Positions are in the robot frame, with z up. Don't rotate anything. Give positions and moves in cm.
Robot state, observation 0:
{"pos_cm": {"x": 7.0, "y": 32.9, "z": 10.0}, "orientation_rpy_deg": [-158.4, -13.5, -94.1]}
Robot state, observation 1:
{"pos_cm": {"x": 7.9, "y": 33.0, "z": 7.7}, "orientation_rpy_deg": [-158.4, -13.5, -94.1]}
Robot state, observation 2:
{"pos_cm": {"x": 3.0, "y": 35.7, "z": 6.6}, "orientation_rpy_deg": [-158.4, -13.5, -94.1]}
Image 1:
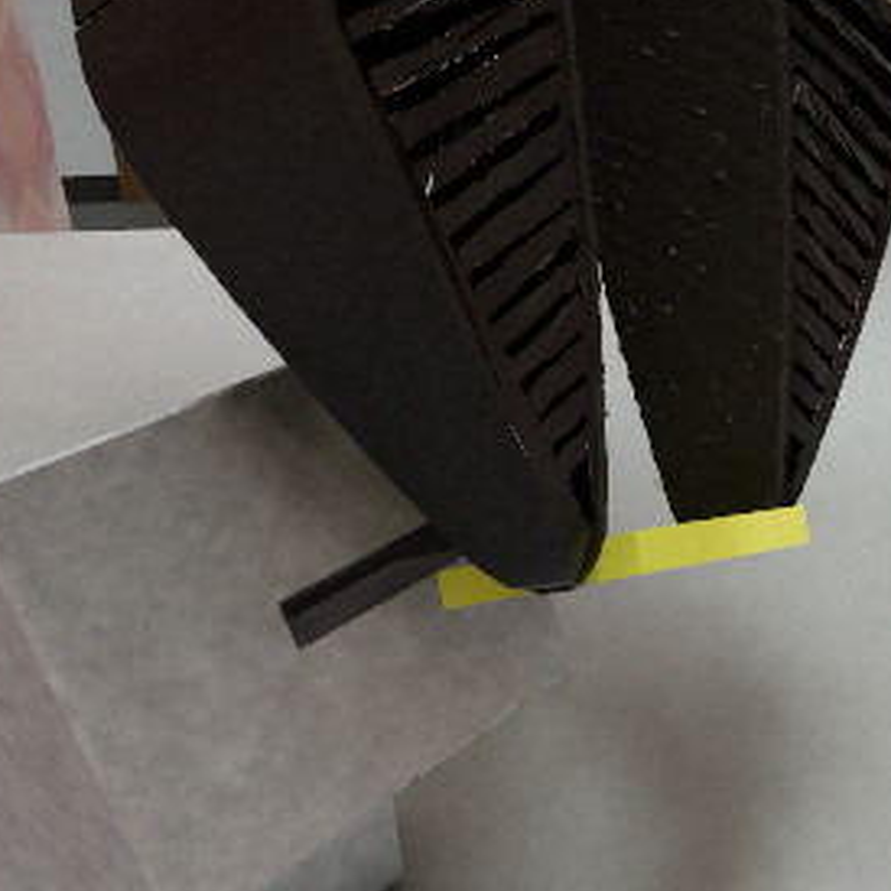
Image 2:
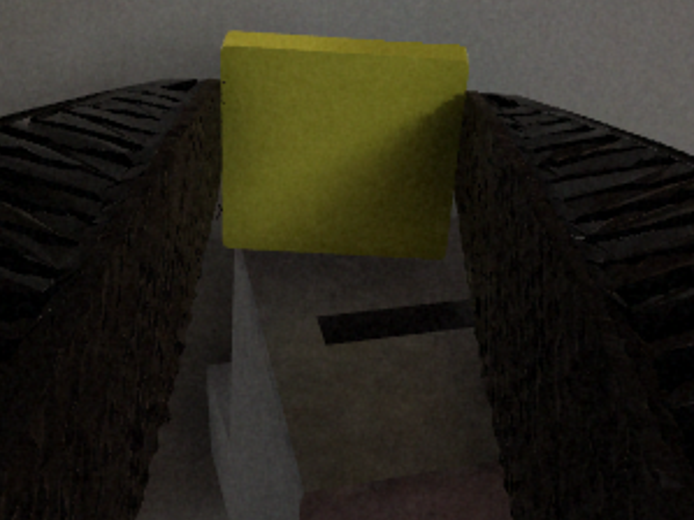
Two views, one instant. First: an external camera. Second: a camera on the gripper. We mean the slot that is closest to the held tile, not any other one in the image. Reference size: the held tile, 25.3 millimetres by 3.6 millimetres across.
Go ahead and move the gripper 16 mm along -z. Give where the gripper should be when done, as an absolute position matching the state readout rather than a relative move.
{"x": 3.0, "y": 35.7, "z": 5.0}

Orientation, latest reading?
[-158.4, -13.5, -94.1]
